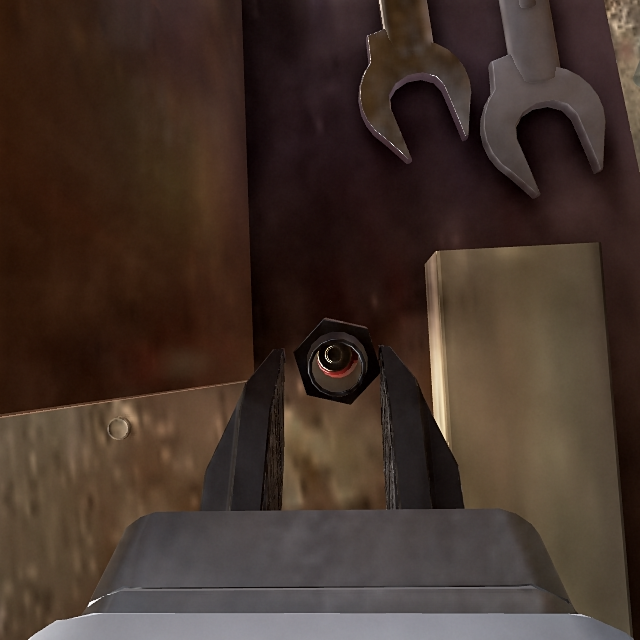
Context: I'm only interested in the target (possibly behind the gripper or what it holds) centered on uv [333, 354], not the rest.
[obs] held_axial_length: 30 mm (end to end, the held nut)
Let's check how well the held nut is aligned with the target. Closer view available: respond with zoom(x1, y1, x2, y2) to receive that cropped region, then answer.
zoom(280, 290, 400, 410)
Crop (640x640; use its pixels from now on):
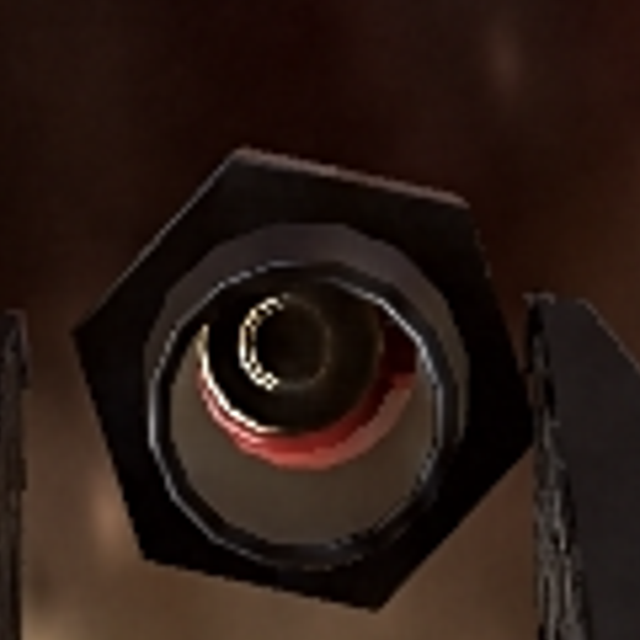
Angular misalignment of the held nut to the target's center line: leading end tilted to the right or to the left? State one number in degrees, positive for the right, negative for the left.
-0.8
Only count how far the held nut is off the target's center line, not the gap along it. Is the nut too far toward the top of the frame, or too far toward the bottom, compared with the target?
Too far toward the bottom
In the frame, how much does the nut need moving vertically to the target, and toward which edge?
0.7 mm, toward the top edge
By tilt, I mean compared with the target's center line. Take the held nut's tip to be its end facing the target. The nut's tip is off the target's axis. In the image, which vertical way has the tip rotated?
Up
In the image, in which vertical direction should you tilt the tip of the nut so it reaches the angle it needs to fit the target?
Down
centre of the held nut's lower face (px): (306, 356)
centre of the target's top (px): (287, 344)
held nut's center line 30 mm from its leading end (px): (302, 415)
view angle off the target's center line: 1.5 degrees
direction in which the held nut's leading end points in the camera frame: [0.04, -0.03, 1.00]
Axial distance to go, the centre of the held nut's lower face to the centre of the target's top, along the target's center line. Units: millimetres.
Can't tell exactly when looking along the axis: roughly 0 to 10 mm. A look from the side would help.
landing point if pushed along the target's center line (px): (307, 355)
